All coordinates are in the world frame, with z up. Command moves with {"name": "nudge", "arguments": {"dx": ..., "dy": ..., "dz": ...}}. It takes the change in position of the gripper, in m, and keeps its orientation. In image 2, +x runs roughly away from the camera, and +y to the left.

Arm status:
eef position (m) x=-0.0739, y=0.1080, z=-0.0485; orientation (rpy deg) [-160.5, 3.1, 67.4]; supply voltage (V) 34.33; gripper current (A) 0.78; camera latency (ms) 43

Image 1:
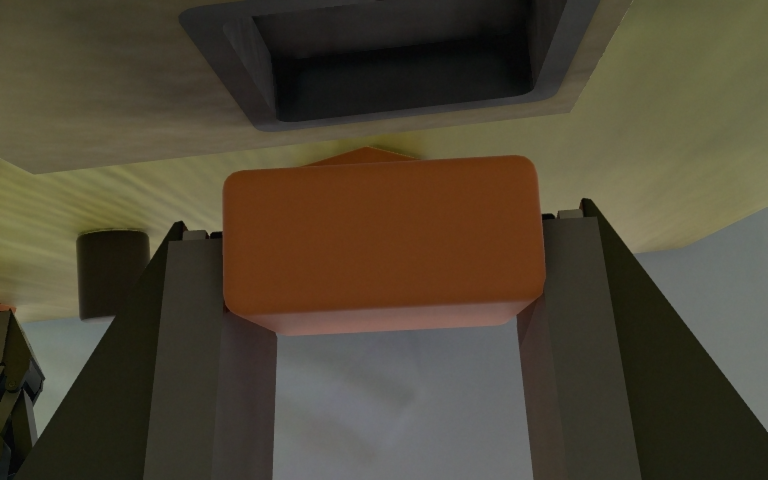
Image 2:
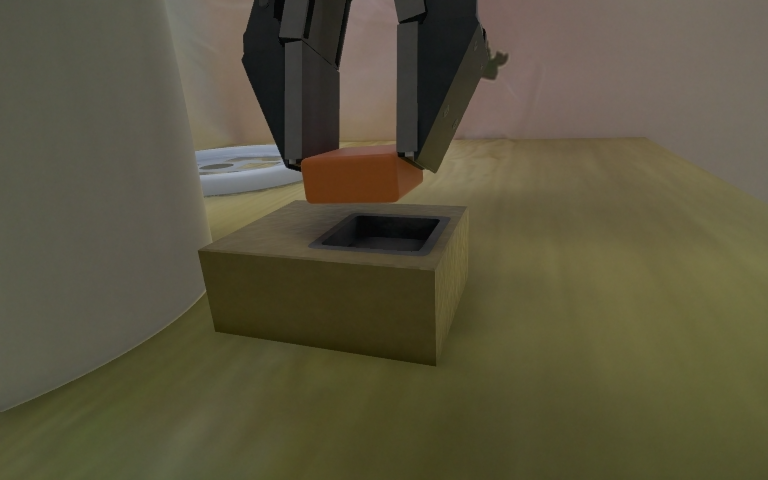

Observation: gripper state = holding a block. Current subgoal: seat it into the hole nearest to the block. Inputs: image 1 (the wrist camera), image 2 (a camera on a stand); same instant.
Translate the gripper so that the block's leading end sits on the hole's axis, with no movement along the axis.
{"name": "nudge", "arguments": {"dx": 0.0017, "dy": -0.0047, "dz": 0.0000}}
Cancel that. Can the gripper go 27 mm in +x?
{"name": "nudge", "arguments": {"dx": 0.0270, "dy": 0.0000, "dz": 0.0000}}
